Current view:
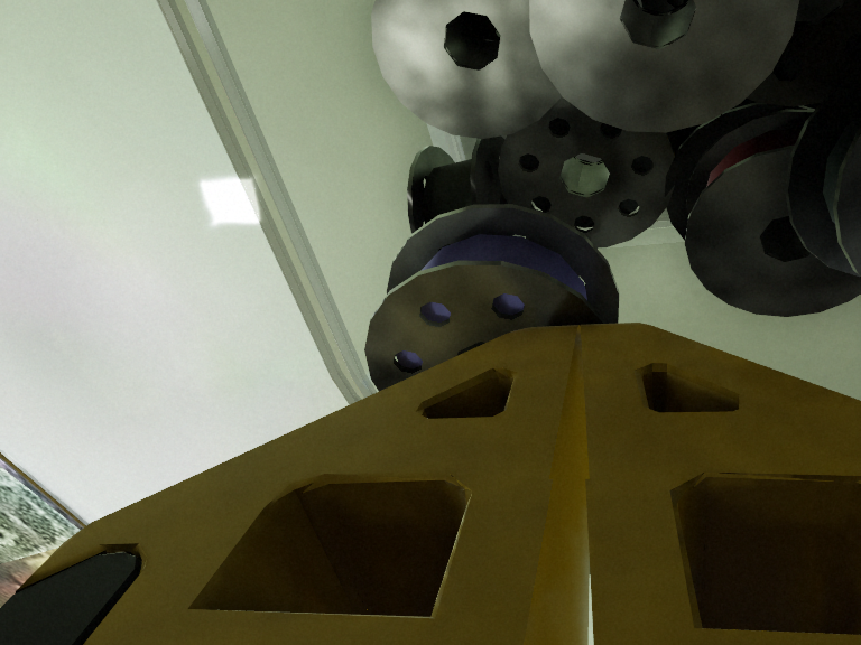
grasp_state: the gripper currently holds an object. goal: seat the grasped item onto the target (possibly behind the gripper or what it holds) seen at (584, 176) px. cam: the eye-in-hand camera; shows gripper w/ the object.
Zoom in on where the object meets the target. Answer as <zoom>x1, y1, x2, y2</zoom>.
<zoom>290, 0, 790, 500</zoom>
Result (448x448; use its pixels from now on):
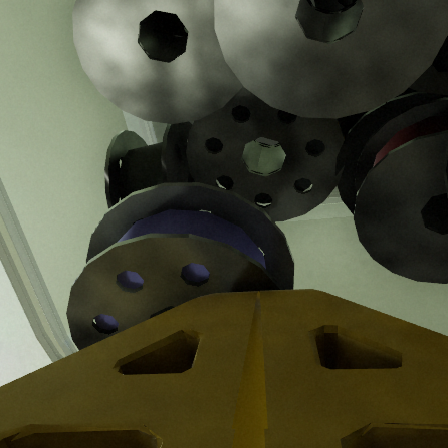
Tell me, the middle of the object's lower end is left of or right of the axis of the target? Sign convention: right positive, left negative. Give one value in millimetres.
-4.8
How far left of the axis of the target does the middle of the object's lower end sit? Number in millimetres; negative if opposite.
4.8
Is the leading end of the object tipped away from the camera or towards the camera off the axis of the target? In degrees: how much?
1° away
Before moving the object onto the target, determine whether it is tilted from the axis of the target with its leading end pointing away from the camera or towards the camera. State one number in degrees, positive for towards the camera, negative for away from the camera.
-1
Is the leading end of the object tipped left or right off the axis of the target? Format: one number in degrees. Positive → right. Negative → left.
-4
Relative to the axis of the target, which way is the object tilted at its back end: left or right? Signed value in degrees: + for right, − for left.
4
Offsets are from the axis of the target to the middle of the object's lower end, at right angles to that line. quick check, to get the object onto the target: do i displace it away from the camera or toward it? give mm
away from the camera, 2.1 mm
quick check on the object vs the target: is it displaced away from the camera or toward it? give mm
toward the camera, 2.1 mm
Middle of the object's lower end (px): (188, 272)
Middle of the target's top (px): (263, 157)
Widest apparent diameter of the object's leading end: 207 px
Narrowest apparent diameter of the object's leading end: 161 px
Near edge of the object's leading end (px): (209, 184)
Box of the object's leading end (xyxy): [88, 182, 293, 346]
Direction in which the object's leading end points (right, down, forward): [0.18, -0.63, 0.76]
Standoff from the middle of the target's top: 29.7 mm
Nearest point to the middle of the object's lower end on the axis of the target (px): (230, 299)
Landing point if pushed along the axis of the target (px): (231, 135)
